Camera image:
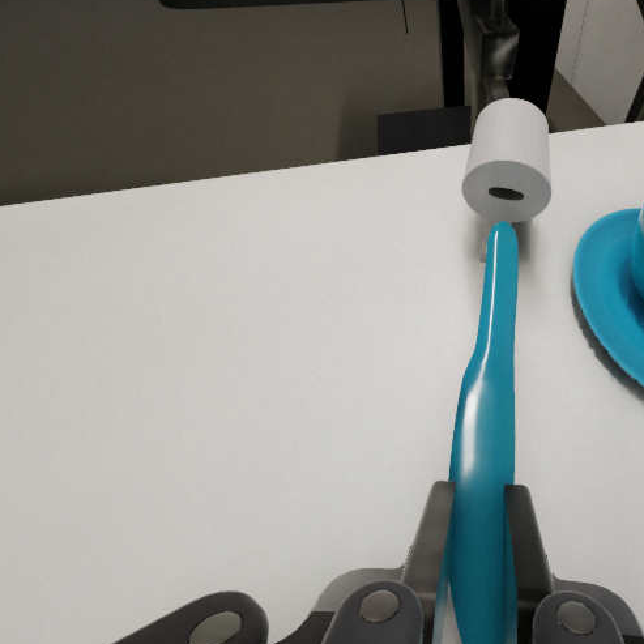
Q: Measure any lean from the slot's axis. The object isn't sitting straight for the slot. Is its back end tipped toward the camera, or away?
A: Away
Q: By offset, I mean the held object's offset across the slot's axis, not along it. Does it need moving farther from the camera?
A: No.
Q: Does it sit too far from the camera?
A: Yes.
